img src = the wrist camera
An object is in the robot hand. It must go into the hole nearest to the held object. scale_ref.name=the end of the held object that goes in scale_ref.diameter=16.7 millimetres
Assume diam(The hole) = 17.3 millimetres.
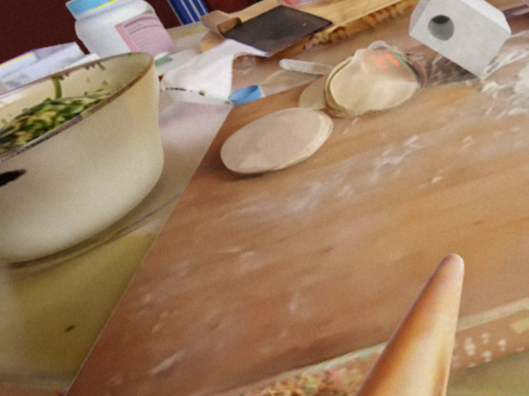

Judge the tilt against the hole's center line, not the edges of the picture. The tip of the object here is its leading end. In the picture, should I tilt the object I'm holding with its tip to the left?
Yes
